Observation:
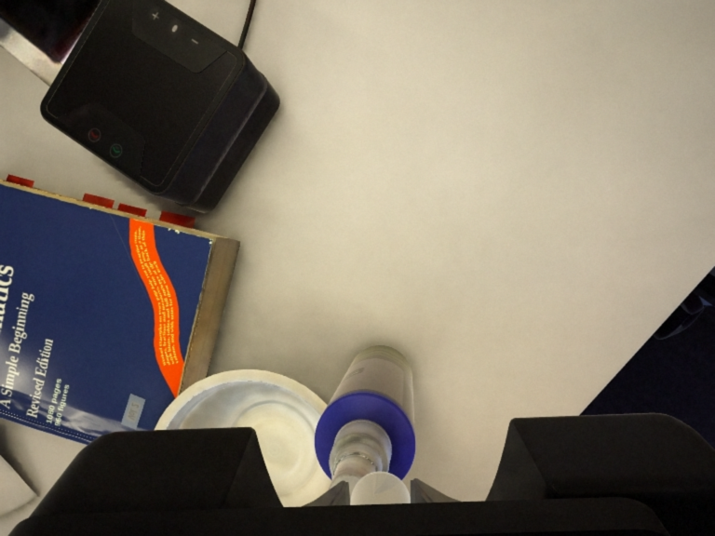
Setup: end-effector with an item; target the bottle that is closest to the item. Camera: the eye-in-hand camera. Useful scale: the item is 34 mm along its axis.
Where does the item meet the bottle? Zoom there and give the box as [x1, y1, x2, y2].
[300, 356, 480, 536]
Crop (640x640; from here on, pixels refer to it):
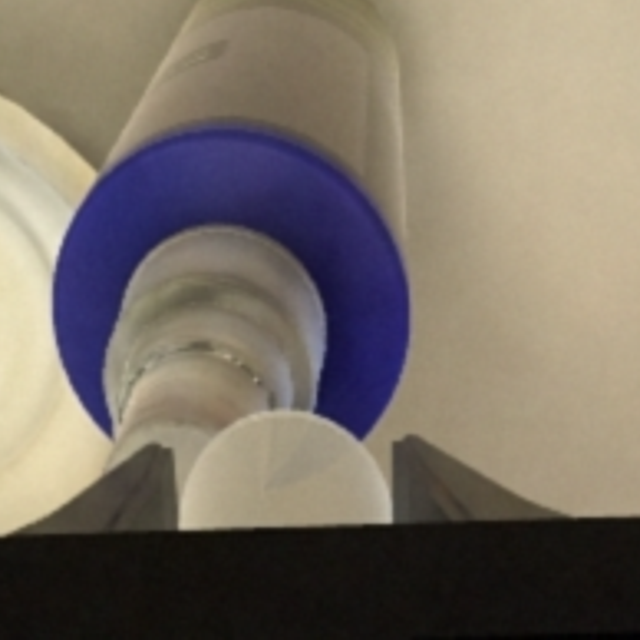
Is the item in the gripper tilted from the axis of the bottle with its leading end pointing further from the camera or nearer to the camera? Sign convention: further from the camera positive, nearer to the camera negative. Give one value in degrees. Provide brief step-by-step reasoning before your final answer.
If it were straight, the item would be seen about 29° from end-on
It's seen about 21° from end-on
Its rear end leans 29 - 21 = 8° nearer to the camera, so its leading end points further from the camera
So: 8
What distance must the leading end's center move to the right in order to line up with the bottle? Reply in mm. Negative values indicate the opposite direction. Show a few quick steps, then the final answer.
Leading end at (286, 521), bottle at (178, 506)
Gap along the axis ≈ 2.7 mm
Pushed straight on, it lands at (287, 508)
Its miss has a component of 108.6 px to the right
Scale that way ≈ 9.45 px/mm
Offset = 108.6 / 9.45 = 11.5 mm
So: -11.5
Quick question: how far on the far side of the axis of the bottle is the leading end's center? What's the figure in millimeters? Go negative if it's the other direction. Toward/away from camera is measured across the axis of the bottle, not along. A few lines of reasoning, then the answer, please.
Leading end at (286, 521), bottle at (178, 506)
Gap along the axis ≈ 2.7 mm
Pushed straight on, it lands at (287, 508)
Its miss has a component of 23.8 px nearer to the camera
Scale that way ≈ 9.35 px/mm
Offset = 23.8 / 9.35 = 2.5 mm
So: -2.5
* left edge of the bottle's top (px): (98, 487)
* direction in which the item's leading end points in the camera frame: [0.04, 0.13, 0.99]
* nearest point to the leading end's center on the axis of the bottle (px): (174, 519)
